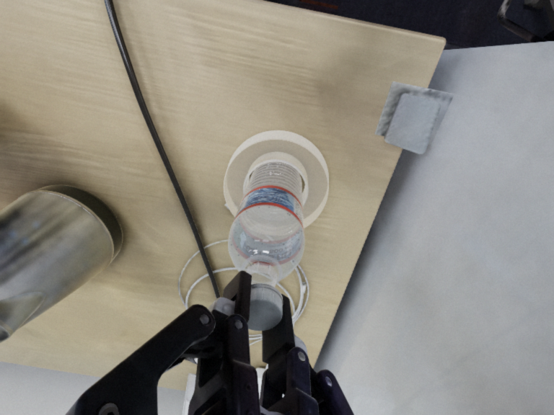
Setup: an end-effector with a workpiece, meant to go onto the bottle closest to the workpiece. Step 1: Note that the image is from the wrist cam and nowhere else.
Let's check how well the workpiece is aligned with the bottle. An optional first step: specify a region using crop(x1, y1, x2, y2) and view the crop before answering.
crop(220, 230, 320, 330)
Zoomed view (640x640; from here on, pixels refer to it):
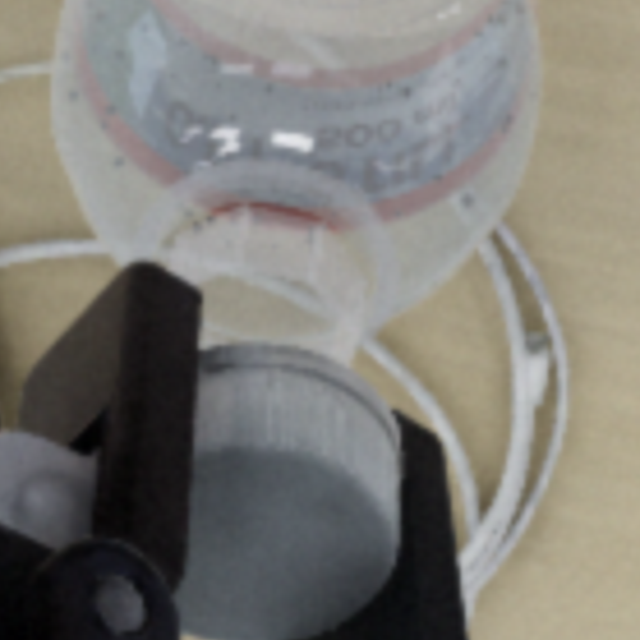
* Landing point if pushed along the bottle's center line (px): [274, 318]
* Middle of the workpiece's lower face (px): [254, 450]
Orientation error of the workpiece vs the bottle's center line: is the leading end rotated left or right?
Left
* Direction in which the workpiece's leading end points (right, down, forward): [-0.03, -0.47, 0.88]
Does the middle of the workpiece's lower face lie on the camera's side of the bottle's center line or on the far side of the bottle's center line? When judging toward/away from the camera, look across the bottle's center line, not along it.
Camera's side
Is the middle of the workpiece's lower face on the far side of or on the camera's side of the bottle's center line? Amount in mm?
3.4 mm to the camera's side
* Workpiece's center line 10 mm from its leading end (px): [251, 533]
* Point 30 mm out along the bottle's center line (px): [216, 570]
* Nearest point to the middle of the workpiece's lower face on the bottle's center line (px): [232, 471]
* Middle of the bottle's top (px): [254, 339]
